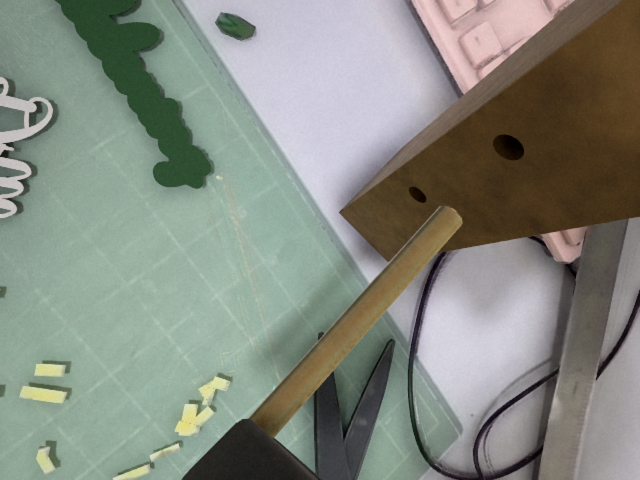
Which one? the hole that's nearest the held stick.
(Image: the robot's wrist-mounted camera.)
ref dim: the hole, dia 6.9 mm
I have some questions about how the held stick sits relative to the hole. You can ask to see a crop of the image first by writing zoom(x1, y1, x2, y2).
zoom(330, 60, 620, 350)
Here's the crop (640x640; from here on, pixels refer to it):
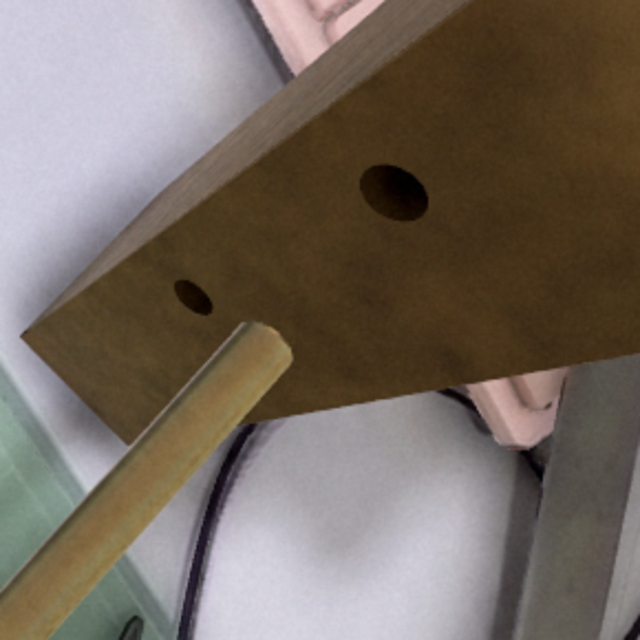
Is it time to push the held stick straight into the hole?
Not yet. Tilt the held stick's tail end 4 degrees toward the camera, pivoting on its leading end. Move the held stick 4 mm away from the camera. Then slide it straight in.
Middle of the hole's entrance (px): [393, 193]
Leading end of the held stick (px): [269, 339]
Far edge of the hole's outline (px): [376, 212]
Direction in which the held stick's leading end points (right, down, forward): [0.68, -0.71, 0.16]
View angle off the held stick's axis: 65 degrees
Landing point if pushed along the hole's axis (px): [414, 173]
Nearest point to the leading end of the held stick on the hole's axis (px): [253, 353]
